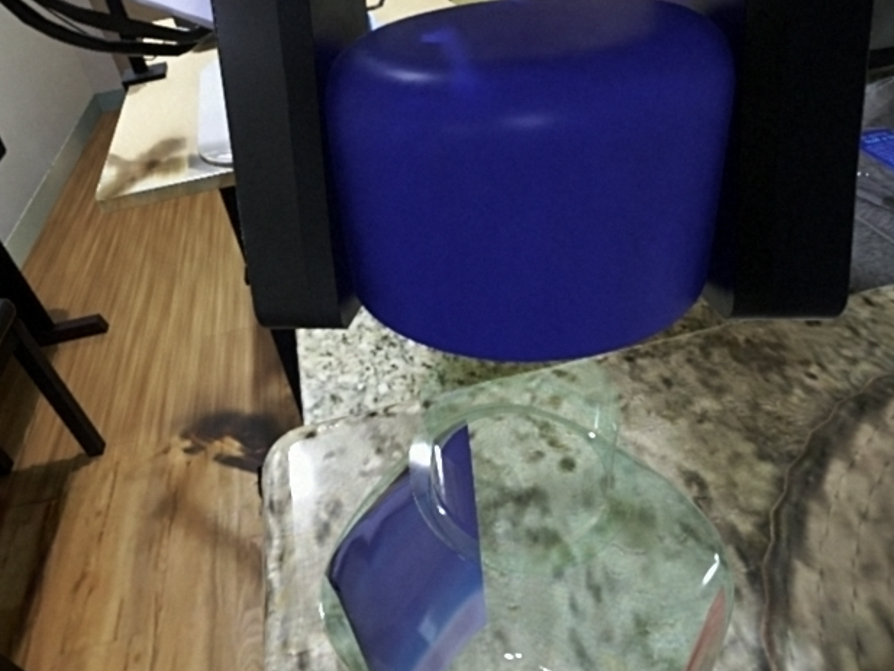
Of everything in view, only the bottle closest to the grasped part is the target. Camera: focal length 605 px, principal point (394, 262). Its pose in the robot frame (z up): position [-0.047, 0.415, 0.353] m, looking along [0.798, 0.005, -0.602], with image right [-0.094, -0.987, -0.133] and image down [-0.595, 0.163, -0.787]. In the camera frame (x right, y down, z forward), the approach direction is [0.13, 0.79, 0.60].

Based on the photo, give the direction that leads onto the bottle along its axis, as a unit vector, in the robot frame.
[0.00, 0.00, -1.00]

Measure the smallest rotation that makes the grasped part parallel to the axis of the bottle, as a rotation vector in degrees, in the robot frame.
[-1, -6, 0]

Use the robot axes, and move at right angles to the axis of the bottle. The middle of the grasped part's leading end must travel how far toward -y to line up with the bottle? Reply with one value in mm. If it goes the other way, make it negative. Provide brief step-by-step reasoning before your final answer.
Move to the right ≈ -0.3 mm, along [-0.24, -0.97, 0.00]
Move away from the viewer ≈ 7.3 mm, along [0.97, -0.24, 0.00]
y: -0.3 × -0.97 + 7.3 × -0.24 = -1.5 mm
Answer: 1.5

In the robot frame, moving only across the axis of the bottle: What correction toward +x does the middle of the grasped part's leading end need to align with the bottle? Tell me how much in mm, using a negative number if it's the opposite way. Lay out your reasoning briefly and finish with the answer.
Move to the right ≈ -0.3 mm, along [-0.24, -0.97, 0.00]
Move away from the viewer ≈ 7.3 mm, along [0.97, -0.24, 0.00]
x: -0.3 × -0.24 + 7.3 × 0.97 = 7.2 mm
Answer: 7.2

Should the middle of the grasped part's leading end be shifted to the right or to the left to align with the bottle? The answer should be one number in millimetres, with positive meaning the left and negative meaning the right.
0.3

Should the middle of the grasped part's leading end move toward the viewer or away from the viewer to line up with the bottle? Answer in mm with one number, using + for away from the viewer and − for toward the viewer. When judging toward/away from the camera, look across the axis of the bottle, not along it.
7.3

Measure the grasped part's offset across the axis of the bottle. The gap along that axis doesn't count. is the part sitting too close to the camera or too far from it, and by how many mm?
too close to the camera, 7.3 mm

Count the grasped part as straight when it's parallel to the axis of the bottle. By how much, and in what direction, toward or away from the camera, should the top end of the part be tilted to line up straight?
6° toward the camera

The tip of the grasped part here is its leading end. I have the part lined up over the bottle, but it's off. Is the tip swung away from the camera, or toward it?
Toward the camera.
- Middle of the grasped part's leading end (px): (517, 252)
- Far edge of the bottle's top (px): (516, 328)
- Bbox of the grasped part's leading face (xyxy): [350, 180, 706, 366]
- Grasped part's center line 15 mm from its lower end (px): (515, 89)
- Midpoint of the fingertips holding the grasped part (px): (519, 295)
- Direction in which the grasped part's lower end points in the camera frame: [0.12, 0.85, 0.52]
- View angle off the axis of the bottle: 40°
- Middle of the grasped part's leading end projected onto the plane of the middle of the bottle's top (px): (520, 445)
